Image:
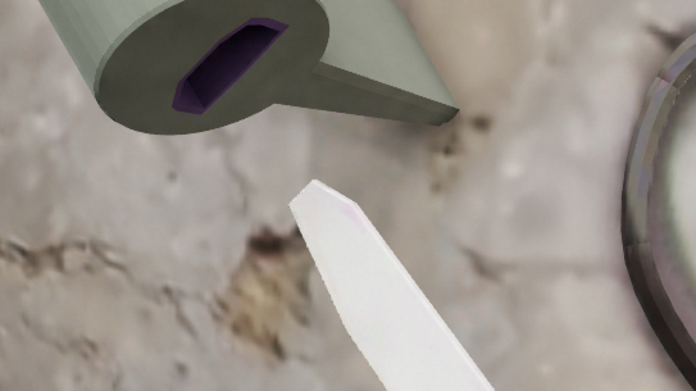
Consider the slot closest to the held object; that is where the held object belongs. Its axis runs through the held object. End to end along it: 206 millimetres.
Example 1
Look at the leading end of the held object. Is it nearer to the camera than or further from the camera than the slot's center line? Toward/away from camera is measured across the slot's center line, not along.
further
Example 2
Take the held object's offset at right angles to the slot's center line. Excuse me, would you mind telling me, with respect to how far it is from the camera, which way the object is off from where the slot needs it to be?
Too far from the camera
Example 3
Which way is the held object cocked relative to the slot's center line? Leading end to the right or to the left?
left
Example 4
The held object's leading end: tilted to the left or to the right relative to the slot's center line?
left
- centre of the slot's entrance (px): [222, 66]
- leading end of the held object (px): [302, 191]
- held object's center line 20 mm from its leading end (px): [370, 290]
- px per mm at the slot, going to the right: 6.8
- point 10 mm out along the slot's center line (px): [255, 123]
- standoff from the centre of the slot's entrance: 1.8 cm
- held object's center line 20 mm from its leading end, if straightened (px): [362, 294]
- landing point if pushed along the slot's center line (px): [248, 98]
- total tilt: 4 degrees
